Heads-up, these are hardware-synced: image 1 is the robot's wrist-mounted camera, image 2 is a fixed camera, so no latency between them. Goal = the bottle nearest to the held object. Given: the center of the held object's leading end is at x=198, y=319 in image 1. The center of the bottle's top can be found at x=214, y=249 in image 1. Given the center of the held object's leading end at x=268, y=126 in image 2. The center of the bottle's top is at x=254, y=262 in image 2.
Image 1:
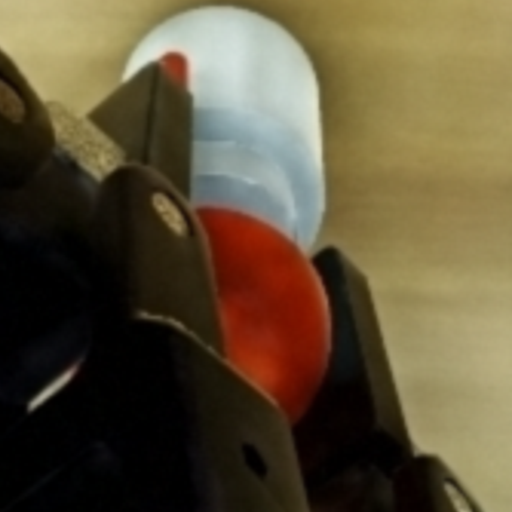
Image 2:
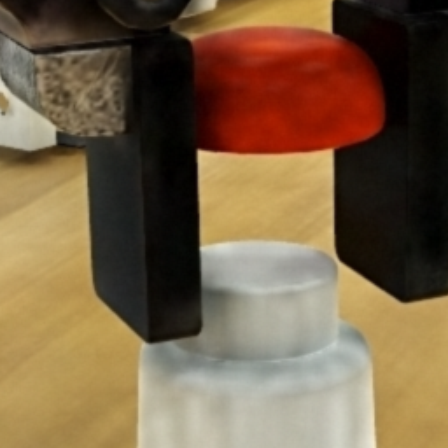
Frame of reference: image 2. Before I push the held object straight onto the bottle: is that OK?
No. Shift the held object 2 mm to the left and 1 mm nearer to the camera. Then guide it straight on.
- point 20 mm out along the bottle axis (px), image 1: x=211, y=342
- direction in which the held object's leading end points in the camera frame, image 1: [-0.02, -0.32, 0.95]
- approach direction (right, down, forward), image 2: [0.01, 0.95, 0.31]
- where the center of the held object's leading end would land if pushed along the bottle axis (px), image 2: x=269, y=260
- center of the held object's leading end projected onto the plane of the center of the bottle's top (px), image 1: x=202, y=238
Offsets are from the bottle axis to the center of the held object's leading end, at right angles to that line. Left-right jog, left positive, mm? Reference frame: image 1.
-2 mm
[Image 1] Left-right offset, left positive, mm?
2 mm
